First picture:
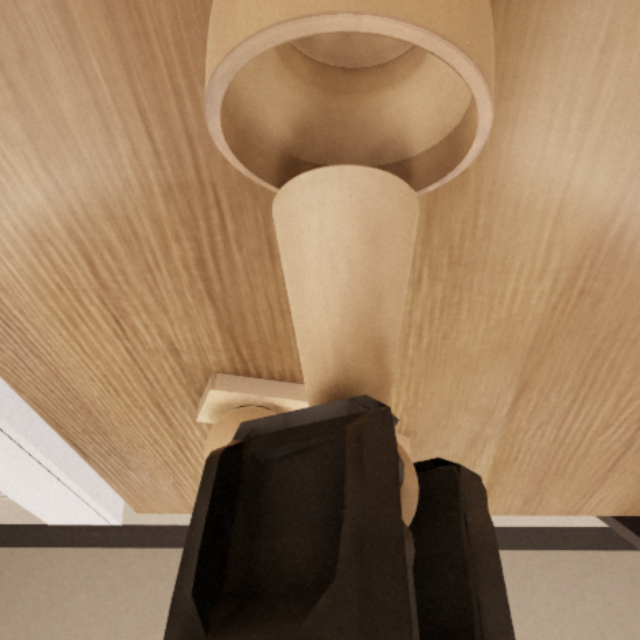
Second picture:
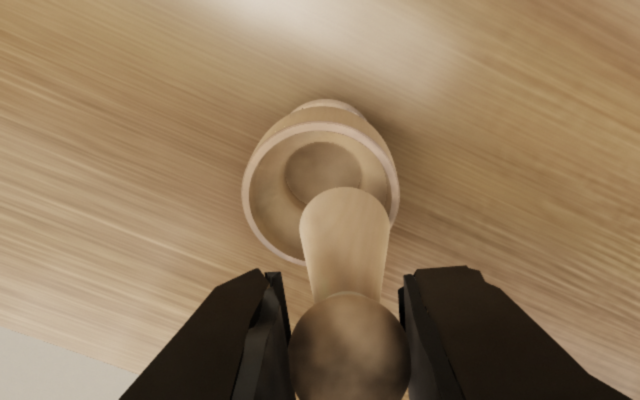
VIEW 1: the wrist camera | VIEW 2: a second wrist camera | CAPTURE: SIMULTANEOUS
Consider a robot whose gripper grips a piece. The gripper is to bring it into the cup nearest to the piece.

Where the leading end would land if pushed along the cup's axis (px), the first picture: (347, 157)
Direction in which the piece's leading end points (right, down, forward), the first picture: [-0.02, -0.92, 0.39]
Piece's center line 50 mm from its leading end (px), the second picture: (348, 359)
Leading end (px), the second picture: (344, 228)
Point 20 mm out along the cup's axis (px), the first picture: (347, 230)

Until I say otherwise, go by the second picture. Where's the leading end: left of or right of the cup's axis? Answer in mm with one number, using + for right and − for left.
7.2

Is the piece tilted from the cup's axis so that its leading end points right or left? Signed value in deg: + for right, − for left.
0
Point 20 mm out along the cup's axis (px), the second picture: (316, 231)
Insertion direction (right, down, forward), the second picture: [0.04, -0.39, 0.92]

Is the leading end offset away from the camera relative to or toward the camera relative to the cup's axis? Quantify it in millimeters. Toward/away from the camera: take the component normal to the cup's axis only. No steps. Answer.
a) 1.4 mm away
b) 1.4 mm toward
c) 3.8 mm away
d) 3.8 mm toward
c
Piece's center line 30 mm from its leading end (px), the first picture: (348, 370)
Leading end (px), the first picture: (346, 209)
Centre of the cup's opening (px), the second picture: (319, 200)

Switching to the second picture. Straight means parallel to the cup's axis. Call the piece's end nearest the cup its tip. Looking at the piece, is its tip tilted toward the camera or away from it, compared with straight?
away

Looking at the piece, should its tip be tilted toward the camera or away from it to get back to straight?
toward
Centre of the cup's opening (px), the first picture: (349, 127)
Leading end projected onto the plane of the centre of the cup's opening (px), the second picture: (343, 212)

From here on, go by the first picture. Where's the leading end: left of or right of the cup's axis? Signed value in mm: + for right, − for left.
-0.3
